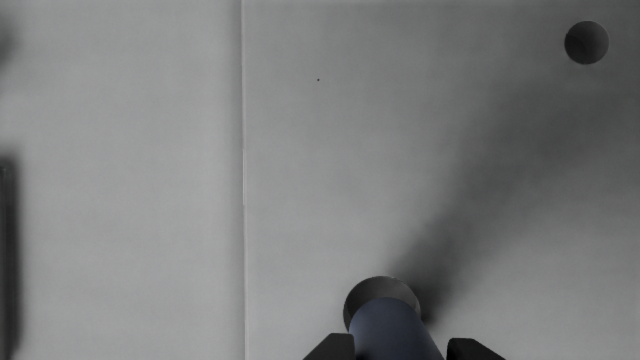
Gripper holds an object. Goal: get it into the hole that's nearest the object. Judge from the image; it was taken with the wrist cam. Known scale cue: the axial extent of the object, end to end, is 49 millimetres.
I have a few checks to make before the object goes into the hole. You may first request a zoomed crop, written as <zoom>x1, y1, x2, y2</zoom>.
<zoom>290, 200, 450, 360</zoom>
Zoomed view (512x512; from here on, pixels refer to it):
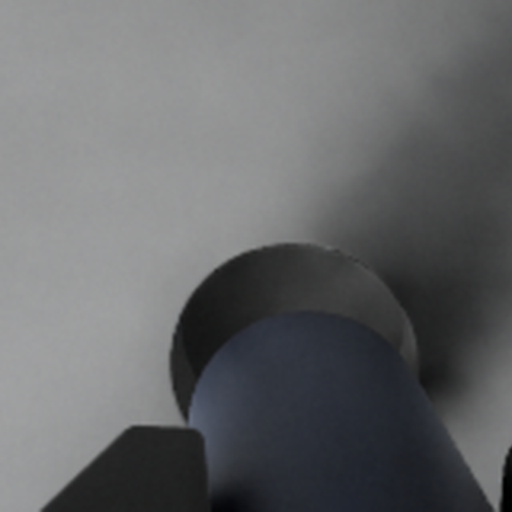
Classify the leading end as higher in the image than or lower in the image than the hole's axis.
Lower
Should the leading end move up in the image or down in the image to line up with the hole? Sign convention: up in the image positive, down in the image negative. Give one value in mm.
3.1
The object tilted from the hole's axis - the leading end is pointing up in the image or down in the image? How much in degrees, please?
Down, 1 degree
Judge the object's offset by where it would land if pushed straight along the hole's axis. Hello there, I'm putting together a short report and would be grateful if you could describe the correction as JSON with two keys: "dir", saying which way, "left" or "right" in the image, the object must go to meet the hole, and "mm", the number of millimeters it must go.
{"dir": "left", "mm": 0.9}
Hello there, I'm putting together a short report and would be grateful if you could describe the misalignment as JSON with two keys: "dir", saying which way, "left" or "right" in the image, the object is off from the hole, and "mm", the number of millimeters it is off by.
{"dir": "right", "mm": 0.9}
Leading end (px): (307, 428)
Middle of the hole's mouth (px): (293, 365)
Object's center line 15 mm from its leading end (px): (328, 490)
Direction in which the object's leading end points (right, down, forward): [0.02, 0.00, 1.00]
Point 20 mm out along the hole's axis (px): (297, 444)
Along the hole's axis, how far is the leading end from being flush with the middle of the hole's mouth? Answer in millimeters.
Unclear when looking along the axis: probably 0 to 8 mm. A look from the side would settle it.
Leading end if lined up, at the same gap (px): (294, 381)
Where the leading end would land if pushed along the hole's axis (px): (306, 411)
